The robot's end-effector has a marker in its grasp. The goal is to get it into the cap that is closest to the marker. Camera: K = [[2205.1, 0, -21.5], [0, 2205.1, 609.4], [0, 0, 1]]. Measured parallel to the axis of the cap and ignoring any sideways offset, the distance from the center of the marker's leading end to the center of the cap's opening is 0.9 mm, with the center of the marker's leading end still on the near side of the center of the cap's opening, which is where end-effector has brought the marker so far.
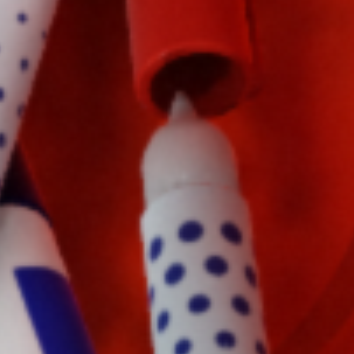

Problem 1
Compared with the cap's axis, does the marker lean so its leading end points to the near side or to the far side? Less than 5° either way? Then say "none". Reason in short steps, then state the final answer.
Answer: Leading end at (180, 94)
20 mm back along its center line: (200, 261)
If it were straight, that would be at (200, 262)
The difference has a component of 0.6 px to the near side
At about 6.6 px/mm, that's 0.6 / 6.6 = 0.1 mm
Its tail end leans asin(0.1 / 20) = 0° that way
Answer: none

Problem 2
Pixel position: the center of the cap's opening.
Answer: (197, 85)

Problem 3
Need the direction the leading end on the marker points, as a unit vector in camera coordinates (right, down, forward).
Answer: [-0.05, -0.88, 0.48]

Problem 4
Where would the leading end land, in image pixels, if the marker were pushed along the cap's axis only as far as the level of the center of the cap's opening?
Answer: (179, 86)
